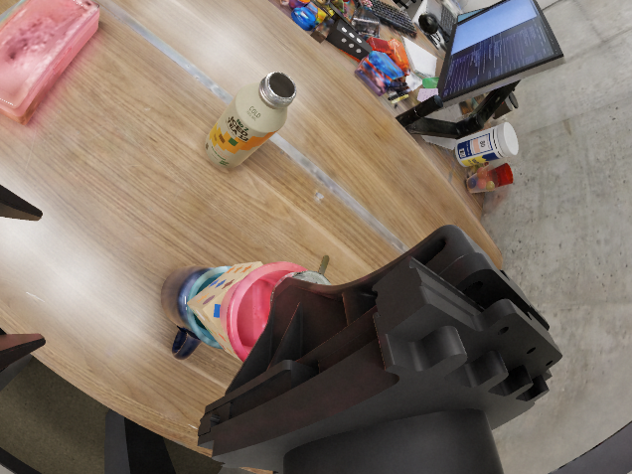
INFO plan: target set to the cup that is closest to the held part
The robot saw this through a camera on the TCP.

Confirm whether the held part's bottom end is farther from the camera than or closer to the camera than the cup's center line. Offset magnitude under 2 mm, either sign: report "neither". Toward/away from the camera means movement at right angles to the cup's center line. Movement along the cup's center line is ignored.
farther
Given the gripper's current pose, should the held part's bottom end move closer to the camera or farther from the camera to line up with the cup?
closer
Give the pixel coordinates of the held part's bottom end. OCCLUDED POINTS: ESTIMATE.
[296, 302]
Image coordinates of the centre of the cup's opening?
[284, 319]
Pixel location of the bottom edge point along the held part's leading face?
[291, 332]
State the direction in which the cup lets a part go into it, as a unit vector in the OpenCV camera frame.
[-0.44, 0.22, 0.87]
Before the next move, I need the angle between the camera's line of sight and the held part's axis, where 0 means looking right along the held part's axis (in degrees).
31
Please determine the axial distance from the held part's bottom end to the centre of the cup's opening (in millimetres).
4.0
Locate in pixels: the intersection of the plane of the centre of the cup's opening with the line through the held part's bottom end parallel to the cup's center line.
[292, 302]
